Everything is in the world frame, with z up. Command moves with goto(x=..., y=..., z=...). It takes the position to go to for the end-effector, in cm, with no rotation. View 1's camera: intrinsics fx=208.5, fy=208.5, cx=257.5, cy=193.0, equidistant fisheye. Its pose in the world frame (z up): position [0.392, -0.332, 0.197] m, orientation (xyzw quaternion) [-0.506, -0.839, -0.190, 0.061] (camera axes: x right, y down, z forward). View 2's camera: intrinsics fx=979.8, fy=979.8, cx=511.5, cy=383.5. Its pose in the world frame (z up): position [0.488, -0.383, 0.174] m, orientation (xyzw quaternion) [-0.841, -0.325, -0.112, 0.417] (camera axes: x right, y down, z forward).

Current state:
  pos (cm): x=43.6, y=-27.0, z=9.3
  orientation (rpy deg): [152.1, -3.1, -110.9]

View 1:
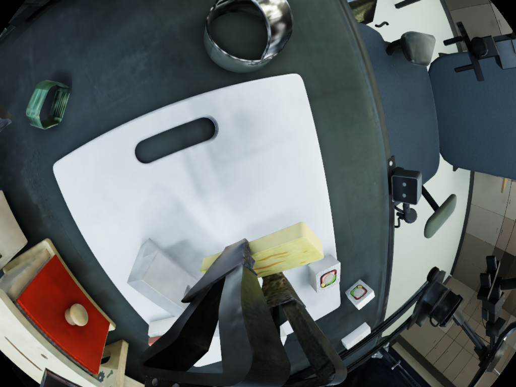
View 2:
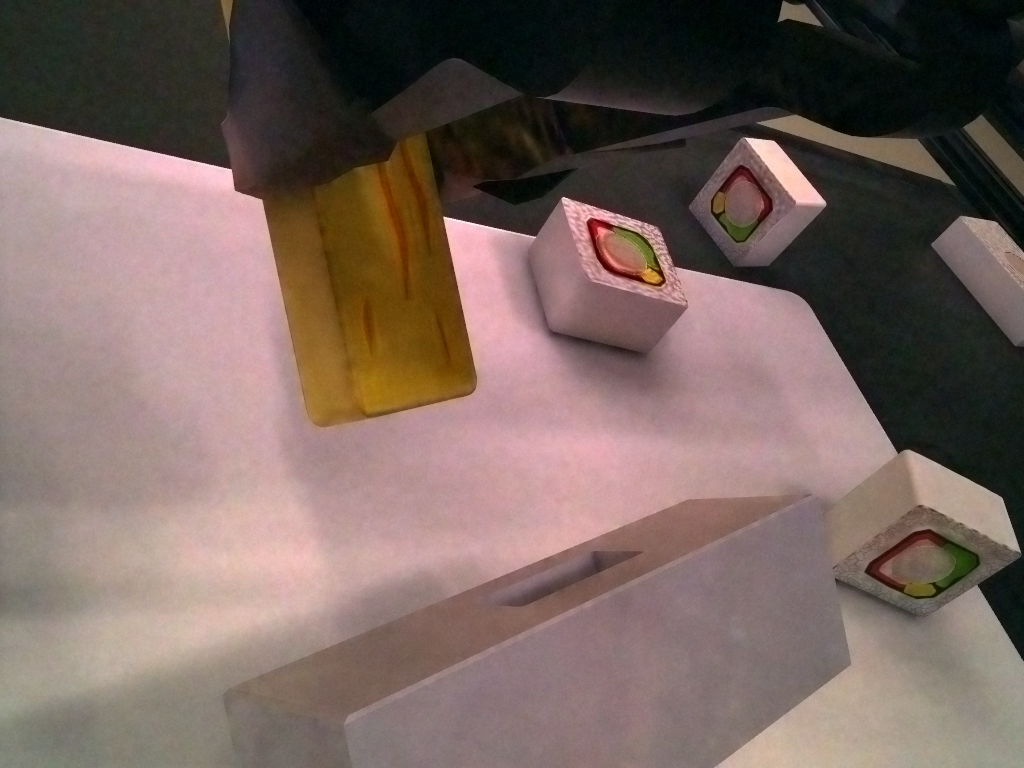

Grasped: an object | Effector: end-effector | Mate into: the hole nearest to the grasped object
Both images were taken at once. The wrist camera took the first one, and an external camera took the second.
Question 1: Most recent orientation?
[152.1, -3.1, -110.9]
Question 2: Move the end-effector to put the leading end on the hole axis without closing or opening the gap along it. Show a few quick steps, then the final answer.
Now at x=43.6, y=-27.0, z=9.3
Move by x=1.1, y=1.0, z=1.0
x: 43.6 + 1.1 = 44.7
y: -27.0 + 1.0 = -26.0
z: 9.3 + 1.0 = 10.3
So: goto(x=44.7, y=-26.0, z=10.3)
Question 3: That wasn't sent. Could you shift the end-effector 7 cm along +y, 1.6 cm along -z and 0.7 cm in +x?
goto(x=44.3, y=-20.0, z=7.7)
